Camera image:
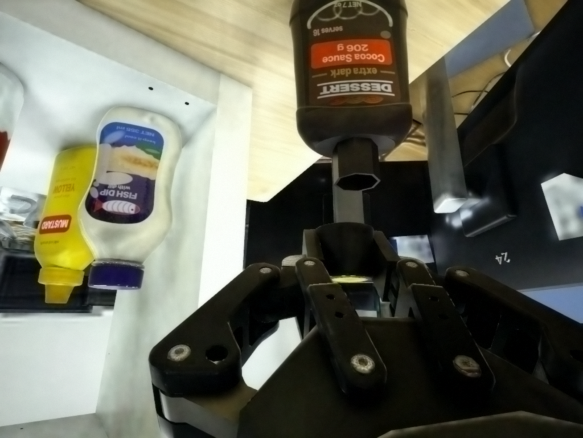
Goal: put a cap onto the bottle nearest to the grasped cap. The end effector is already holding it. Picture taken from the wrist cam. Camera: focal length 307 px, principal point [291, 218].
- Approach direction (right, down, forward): [0.01, -0.95, 0.31]
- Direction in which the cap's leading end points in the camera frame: [0.01, -0.95, 0.31]
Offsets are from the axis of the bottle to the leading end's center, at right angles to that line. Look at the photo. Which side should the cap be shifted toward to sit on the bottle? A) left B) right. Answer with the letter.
B
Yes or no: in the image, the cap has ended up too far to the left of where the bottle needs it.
Yes
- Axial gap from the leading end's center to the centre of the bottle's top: 28.7 mm
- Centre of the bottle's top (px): [356, 182]
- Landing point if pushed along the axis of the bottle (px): [341, 182]
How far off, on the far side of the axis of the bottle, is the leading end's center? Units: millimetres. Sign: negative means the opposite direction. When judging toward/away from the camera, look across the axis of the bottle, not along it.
-1.9
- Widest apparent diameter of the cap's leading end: 59 px
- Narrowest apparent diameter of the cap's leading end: 16 px
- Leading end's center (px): [343, 230]
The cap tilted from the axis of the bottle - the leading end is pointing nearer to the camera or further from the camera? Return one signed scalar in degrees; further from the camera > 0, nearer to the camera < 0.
0
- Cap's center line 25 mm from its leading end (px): [345, 276]
